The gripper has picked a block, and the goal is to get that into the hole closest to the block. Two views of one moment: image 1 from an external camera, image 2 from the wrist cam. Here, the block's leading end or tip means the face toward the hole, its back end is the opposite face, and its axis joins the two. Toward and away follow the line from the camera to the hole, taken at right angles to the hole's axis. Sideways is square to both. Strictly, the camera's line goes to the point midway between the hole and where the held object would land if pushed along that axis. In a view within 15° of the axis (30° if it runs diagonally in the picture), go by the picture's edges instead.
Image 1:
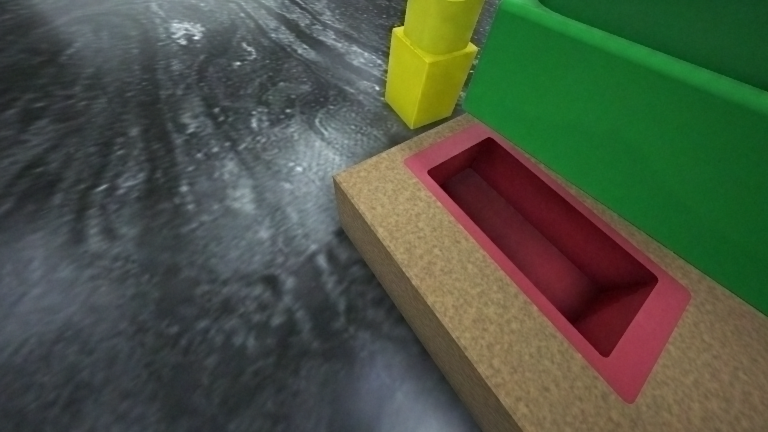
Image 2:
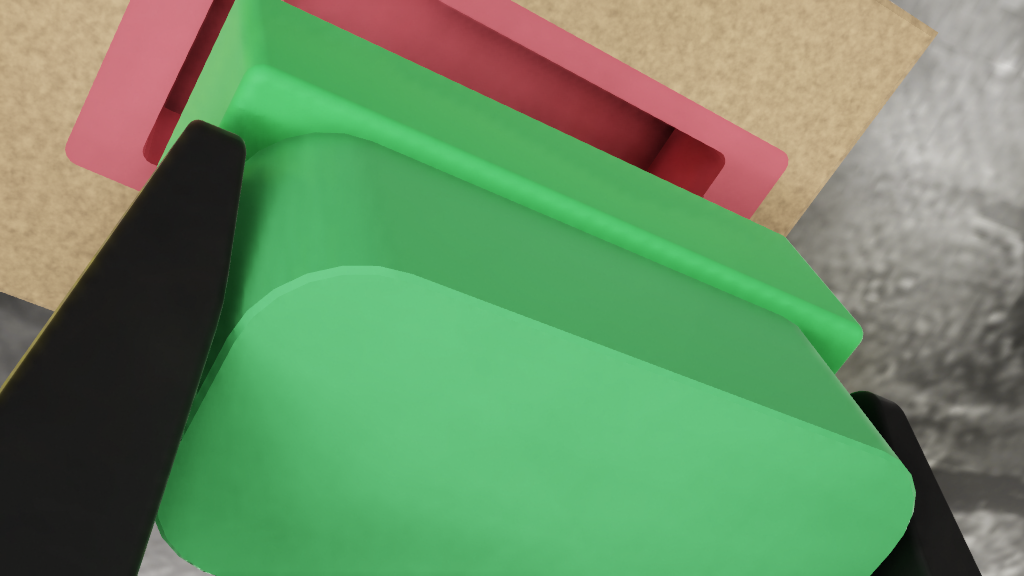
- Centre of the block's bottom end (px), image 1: (632, 163)
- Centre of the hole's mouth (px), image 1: (534, 221)
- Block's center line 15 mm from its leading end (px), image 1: (737, 84)
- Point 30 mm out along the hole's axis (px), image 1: (640, 149)
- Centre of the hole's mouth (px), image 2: (447, 157)
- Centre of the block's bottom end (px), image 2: (472, 256)
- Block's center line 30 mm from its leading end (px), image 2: (546, 445)
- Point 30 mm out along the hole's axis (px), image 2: (480, 277)
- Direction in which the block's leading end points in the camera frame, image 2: [-0.23, -0.53, 0.82]
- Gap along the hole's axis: 27.9 mm
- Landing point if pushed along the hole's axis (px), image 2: (442, 147)
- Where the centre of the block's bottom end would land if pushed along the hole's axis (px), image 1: (535, 225)
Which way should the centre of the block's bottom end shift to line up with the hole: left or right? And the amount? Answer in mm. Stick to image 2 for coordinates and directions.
Right, 0.2 mm
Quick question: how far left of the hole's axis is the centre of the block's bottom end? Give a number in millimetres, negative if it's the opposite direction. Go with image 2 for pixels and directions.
0.2
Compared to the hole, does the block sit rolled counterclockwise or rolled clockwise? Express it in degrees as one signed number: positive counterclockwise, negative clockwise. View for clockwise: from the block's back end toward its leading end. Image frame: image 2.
1
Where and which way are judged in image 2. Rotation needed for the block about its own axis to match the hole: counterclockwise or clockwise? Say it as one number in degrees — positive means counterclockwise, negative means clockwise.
-1
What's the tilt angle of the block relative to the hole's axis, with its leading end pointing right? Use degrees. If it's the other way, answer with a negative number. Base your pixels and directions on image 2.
-3
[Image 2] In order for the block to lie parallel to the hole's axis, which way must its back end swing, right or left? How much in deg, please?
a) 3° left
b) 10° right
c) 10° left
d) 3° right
a
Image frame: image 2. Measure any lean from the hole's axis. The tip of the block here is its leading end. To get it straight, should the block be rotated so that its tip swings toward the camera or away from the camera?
Away from the camera
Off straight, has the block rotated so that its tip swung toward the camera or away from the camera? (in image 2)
Toward the camera
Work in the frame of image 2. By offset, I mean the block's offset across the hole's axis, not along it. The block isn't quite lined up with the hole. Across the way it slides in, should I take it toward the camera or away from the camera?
away
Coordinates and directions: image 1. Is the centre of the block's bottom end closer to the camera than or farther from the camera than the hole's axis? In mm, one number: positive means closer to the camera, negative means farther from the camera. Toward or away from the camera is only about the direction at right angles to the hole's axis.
0.8
